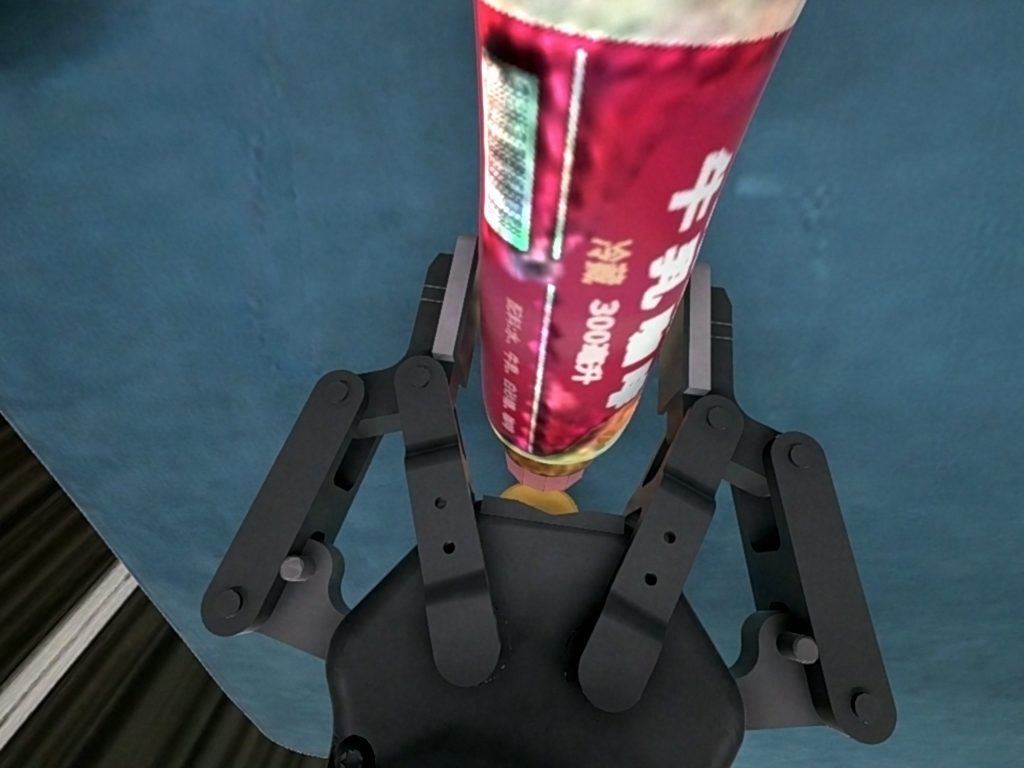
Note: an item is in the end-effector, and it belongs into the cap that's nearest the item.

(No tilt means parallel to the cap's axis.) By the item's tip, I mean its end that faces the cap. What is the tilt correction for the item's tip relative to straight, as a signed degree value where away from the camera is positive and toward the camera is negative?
-15°

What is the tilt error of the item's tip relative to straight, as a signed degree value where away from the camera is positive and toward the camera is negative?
+15°

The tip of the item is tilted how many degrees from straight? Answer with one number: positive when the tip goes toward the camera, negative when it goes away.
-15°

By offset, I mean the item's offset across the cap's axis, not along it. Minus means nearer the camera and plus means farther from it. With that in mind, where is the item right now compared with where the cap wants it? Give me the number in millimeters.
-3.4 mm

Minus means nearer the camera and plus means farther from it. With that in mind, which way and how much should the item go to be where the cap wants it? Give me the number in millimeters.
+3.4 mm
